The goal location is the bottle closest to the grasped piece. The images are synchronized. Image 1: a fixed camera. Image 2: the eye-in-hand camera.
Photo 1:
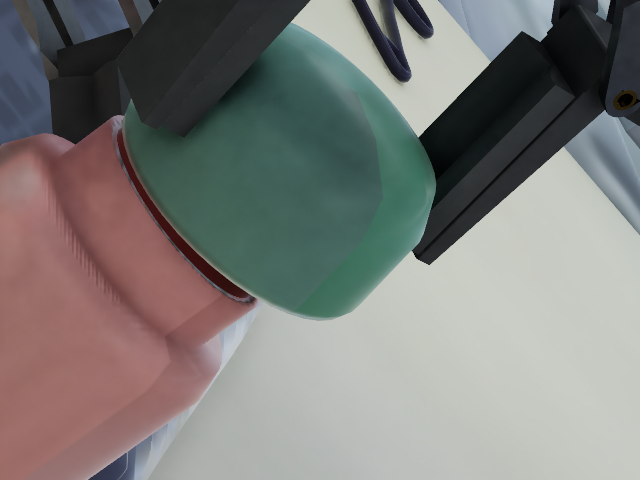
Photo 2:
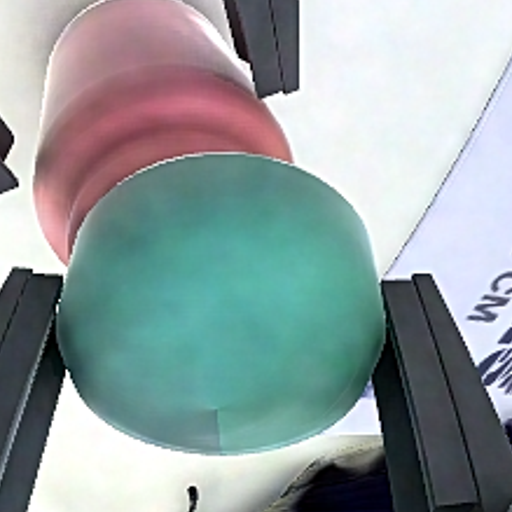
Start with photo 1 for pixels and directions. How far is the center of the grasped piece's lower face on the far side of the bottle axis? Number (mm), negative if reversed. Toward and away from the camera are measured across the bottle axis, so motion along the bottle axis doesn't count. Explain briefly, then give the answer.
Photo 1: leading end at [240, 207], bottle at [186, 211]
Photo 2: leading end at [222, 271], bottle at [179, 250]
Let g be the gap along the axis, d the offset away from photo 1's camera, and s the offset downward in photo 1
s ≈ 6.8 mm
In photo 1 it looks 11.0 mm out along the axis: 0.97 g + 0.26 d = 11.0
In photo 2 it looks 9.1 mm across the axis (right is positive): 0.79 d + 0.61 s = 9.1
Solving: g = 9.7 mm, d = 6.3 mm
Answer: 6.3
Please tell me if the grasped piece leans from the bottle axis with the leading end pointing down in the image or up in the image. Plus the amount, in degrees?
Down, 8 degrees
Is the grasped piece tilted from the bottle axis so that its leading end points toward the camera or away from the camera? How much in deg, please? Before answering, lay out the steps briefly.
If it were straight, the grasped piece would be seen about 76° from end-on
It's seen about 66° from end-on
Its tail end leans 76 - 66 = 10° toward the camera, so its leading end points away from the camera
Answer: Away, 10 degrees
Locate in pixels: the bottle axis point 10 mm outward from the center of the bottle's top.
[219, 187]
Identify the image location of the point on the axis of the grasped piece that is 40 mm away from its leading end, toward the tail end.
[353, 94]
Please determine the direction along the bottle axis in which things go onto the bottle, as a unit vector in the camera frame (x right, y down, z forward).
[-0.79, 0.57, 0.22]
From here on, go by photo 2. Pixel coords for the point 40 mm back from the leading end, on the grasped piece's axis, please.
[216, 406]
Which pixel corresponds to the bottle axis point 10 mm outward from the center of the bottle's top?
[185, 276]
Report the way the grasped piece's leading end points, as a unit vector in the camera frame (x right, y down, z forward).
[0.13, -0.55, 0.83]
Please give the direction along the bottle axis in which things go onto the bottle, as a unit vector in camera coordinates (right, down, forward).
[-0.10, -0.52, 0.85]
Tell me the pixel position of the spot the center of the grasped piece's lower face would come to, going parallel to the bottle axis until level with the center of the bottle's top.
[214, 246]
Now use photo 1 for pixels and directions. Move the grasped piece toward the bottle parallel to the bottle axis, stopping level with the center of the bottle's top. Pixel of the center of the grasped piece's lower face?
[208, 230]
